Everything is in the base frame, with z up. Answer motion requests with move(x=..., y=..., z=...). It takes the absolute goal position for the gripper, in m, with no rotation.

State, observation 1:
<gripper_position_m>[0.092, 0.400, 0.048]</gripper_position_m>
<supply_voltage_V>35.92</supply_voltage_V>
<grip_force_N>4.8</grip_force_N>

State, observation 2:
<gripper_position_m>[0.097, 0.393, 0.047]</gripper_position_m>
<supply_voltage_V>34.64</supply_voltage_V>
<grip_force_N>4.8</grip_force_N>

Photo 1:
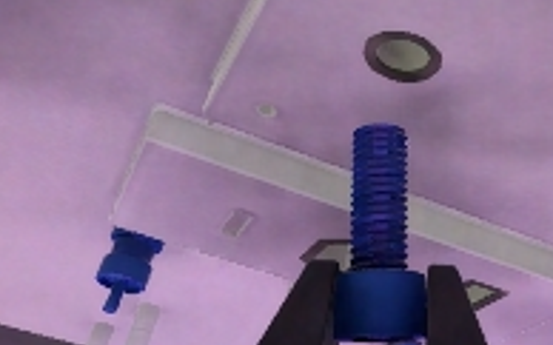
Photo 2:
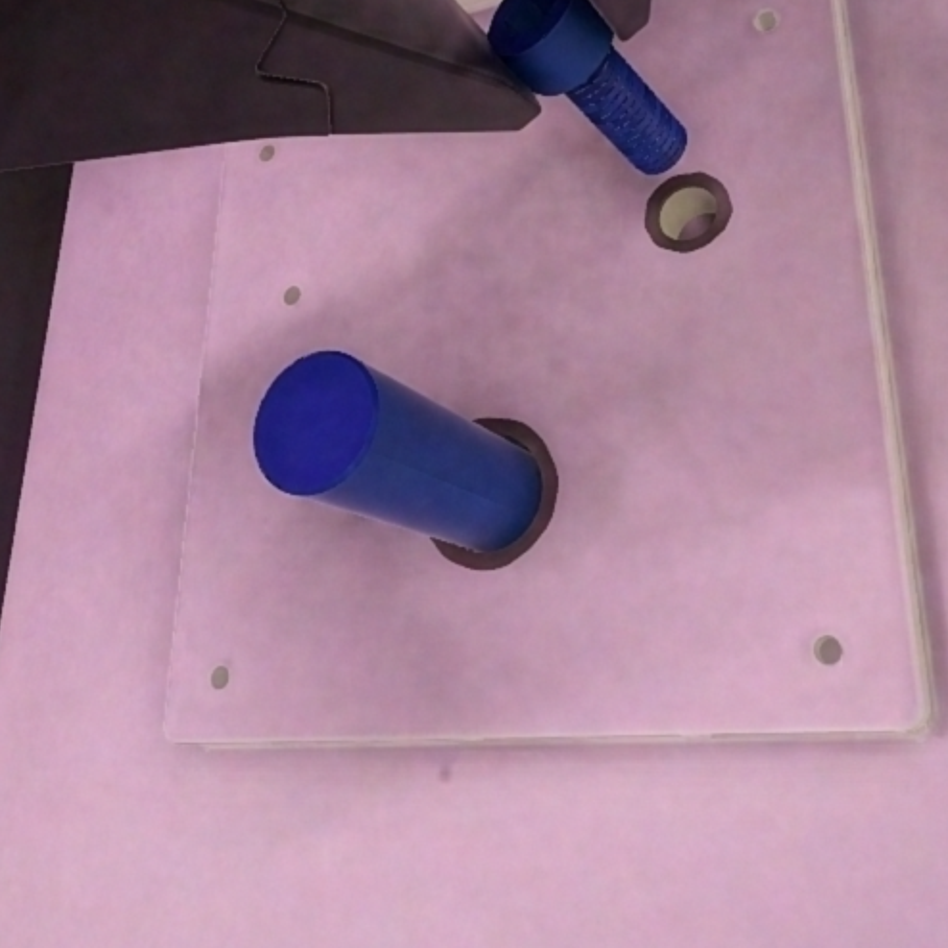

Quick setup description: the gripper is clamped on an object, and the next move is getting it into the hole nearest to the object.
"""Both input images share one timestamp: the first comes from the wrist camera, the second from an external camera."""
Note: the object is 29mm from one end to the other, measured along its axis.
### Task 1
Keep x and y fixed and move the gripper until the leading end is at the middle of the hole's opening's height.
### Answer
move(x=0.097, y=0.393, z=0.034)
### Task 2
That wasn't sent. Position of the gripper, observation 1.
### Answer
[0.092, 0.400, 0.048]
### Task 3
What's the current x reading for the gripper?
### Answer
0.097 m
